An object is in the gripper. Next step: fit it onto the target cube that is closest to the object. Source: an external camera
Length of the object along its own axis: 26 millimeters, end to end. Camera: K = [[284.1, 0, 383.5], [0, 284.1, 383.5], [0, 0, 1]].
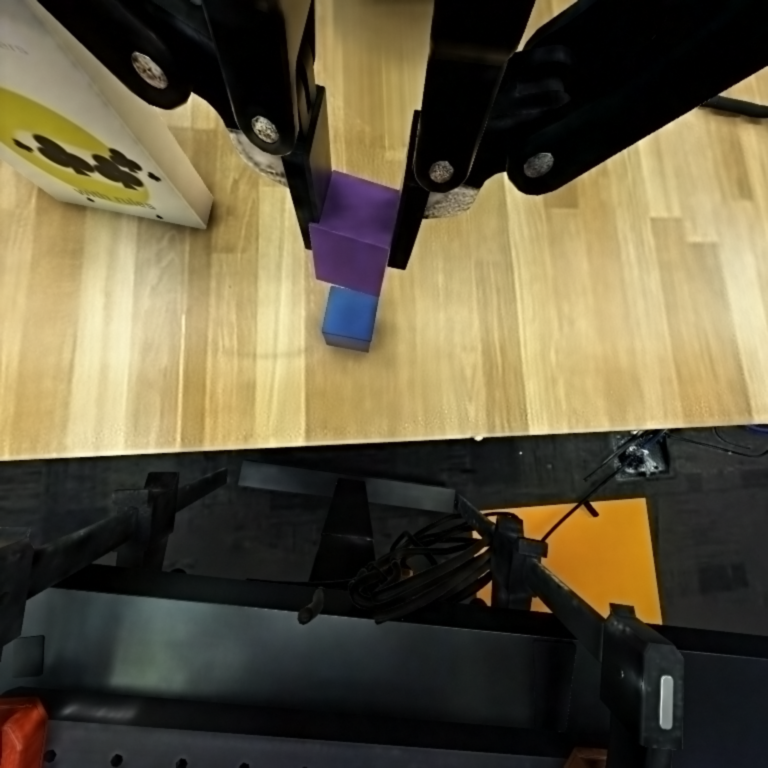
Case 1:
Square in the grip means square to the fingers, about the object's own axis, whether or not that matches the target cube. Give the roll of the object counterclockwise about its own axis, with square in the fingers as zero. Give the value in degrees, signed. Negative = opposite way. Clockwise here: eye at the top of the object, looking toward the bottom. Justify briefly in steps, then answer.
Across its bottom, its midline runs from x=325, y=254 to x=386, y=273
Square in the fingers, that would run from x=324, y=257 to x=387, y=270
So it's rolled about 6° clockwise
Answer: -6
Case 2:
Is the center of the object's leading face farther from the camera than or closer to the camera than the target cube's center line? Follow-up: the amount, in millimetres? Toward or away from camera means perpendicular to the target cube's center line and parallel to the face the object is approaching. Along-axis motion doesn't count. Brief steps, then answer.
Bottom at x=356, y=263, target cube at x=350, y=313
Gap along the axis ≈ 32.5 mm
Pushed straight on, it lands at x=355, y=297
Its miss has a component of 15.5 px farther from the camera
Scale that way ≈ 1.87 px/mm
Offset = 15.5 / 1.87 = 8.3 mm
Answer: farther, 8.3 mm
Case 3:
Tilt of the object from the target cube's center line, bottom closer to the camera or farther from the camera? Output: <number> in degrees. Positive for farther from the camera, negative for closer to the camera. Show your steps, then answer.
Bottom at x=356, y=263
20 mm back along its center line: x=359, y=221
If it were straight, that would be at x=356, y=231
The difference has a component of 11.2 px farther from the camera
At about 2.77 px/mm, that's 11.2 / 2.77 = 4.0 mm
Its top leans asin(4.0 / 20) = 12° that way, so its bottom points closer to the camera
Answer: -12
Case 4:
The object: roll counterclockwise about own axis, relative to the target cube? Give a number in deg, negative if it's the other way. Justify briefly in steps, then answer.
Across its bottom, its midline runs from x=325, y=254 to x=386, y=273
Matched to the target cube, that would run from x=324, y=257 to x=387, y=270
So it's rolled about 6° clockwise
Answer: -6
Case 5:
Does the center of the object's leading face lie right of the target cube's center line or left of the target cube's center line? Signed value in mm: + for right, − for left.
2.5
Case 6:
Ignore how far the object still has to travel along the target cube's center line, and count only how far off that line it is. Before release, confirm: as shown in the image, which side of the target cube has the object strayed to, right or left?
Right
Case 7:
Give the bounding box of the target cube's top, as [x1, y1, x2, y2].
[320, 284, 379, 342]
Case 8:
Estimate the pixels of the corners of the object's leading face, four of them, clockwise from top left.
x=334, y=231, x=393, y=249, x=379, y=298, x=315, y=279
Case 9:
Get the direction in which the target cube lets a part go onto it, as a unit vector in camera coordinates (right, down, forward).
[-0.10, 0.12, 0.99]
